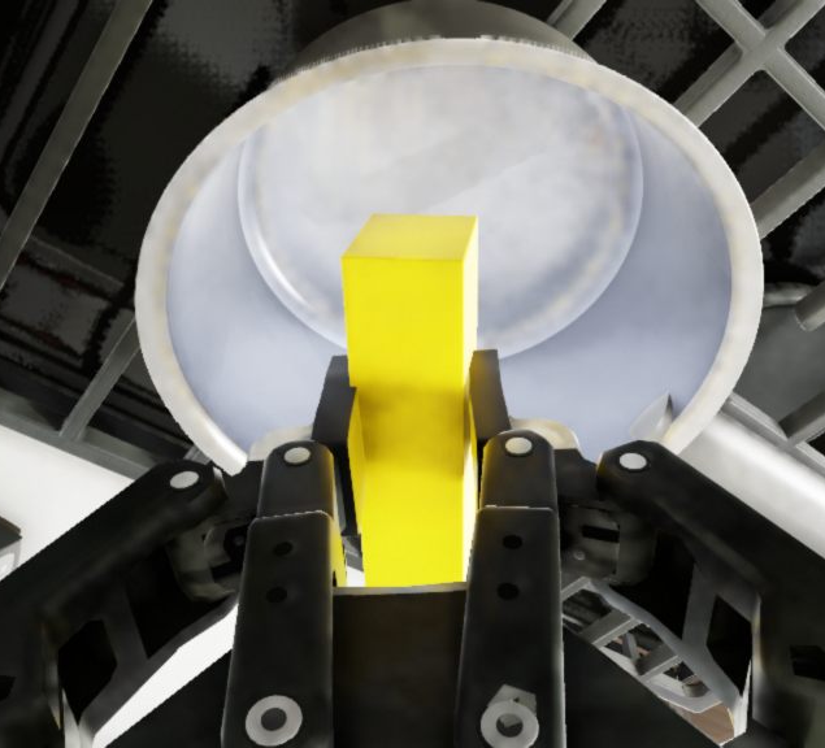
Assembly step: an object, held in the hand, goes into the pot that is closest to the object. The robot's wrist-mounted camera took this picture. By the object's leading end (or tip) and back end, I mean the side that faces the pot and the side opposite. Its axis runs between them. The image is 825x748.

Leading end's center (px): (428, 380)
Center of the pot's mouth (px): (454, 351)
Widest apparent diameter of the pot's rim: 594 px
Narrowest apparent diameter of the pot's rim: 469 px
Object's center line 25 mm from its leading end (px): (411, 435)
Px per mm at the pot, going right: 3.9
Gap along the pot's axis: 14 mm
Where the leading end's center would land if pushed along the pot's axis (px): (427, 342)
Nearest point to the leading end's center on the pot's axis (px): (456, 389)
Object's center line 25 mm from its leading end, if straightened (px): (430, 456)
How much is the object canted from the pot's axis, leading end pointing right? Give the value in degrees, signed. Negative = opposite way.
9
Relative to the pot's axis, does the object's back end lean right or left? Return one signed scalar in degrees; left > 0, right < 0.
9
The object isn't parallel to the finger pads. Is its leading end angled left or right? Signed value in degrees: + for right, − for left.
9
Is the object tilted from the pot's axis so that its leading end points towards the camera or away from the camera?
Away
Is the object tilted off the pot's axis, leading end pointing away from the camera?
Yes
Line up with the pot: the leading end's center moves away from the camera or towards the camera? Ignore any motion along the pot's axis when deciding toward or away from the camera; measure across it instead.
Away
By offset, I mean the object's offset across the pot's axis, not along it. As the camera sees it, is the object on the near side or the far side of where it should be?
the near side
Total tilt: 16°
